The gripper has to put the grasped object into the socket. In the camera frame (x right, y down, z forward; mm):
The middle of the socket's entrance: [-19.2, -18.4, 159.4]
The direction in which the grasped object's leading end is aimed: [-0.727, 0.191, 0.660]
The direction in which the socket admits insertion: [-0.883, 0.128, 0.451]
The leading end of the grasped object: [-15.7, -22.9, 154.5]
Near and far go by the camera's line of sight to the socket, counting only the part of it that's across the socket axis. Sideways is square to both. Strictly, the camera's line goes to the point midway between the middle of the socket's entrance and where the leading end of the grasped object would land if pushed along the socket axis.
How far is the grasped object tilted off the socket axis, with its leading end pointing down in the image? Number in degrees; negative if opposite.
7

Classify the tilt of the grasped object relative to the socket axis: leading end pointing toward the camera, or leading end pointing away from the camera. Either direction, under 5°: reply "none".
away

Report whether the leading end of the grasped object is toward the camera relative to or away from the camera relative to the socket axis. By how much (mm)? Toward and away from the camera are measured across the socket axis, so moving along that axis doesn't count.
toward, 1.8 mm

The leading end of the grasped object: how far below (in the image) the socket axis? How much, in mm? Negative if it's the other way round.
-4.3
